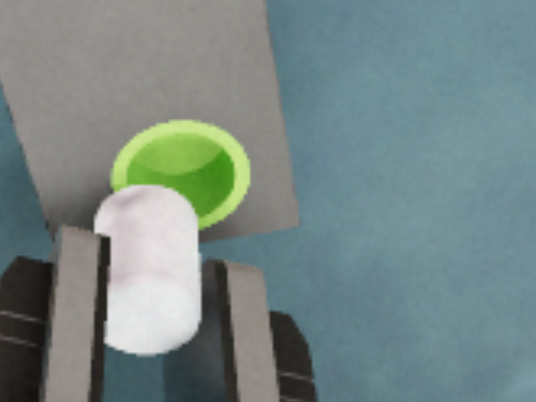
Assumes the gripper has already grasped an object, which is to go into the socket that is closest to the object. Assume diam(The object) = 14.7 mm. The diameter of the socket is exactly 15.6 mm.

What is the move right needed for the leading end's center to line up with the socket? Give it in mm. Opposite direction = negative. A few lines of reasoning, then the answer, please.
Leading end at x=145, y=219, socket at x=180, y=178
Gap along the axis ≈ 2.0 mm
Pushed straight in, it lands at x=145, y=211
Its miss has a component of 36.7 px left
Scale that way ≈ 6.92 px/mm
Offset = 36.7 / 6.92 = 5.3 mm
Answer: 5.3
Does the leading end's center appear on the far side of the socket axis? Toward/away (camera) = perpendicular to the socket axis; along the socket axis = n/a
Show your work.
Leading end at x=145, y=219, socket at x=180, y=178
Gap along the axis ≈ 2.0 mm
Pushed straight in, it lands at x=145, y=211
Its miss has a component of 30.3 px away from the camera
Scale that way ≈ 5.5 px/mm
Offset = 30.3 / 5.5 = 5.5 mm
Answer: Yes
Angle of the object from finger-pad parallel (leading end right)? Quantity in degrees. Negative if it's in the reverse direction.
1
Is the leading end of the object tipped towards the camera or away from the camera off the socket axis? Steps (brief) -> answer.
Leading end at x=145, y=219
20 mm back along its center line: x=144, y=315
If it were straight, that would be at x=149, y=308
The difference has a component of 7.4 px away from the camera
At about 5.58 px/mm, that's 7.4 / 5.58 = 1.3 mm
Its back end leans asin(1.3 / 20) = 4° that way, so its leading end points towards the camera
Answer: Towards
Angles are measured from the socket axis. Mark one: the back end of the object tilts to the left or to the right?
left
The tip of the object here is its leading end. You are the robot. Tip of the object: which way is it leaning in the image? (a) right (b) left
a
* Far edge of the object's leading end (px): x=149, y=256
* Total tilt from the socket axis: 4 degrees
